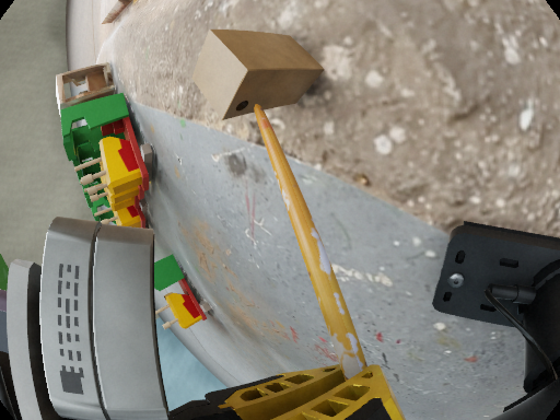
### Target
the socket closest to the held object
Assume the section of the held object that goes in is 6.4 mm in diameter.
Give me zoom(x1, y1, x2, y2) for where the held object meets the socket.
zoom(200, 60, 310, 170)
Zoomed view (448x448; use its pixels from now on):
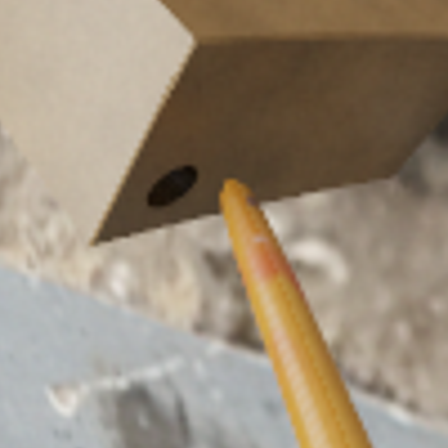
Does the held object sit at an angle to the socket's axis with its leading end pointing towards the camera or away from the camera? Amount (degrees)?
17° away
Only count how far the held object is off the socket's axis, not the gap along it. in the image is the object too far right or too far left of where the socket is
too far right
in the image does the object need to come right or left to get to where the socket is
left
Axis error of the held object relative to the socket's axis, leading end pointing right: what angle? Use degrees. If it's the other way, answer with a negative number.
12
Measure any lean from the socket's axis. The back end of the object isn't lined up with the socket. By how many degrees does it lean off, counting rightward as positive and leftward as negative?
-12°
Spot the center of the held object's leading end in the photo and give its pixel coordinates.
(230, 184)
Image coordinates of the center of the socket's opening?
(172, 187)
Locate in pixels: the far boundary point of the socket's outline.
(181, 197)
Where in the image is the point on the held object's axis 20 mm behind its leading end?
(273, 289)
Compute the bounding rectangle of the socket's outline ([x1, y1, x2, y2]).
[146, 165, 197, 207]
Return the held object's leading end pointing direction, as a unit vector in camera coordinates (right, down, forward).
[-0.32, -0.90, 0.28]
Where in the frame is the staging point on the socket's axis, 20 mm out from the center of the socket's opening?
(251, 289)
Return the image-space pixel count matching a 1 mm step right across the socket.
7.1
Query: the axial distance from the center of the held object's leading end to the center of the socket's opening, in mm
5.7
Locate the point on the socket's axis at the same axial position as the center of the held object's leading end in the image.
(194, 215)
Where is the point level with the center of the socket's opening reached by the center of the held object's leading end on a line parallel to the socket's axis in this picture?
(208, 156)
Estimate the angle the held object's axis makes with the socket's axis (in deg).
21
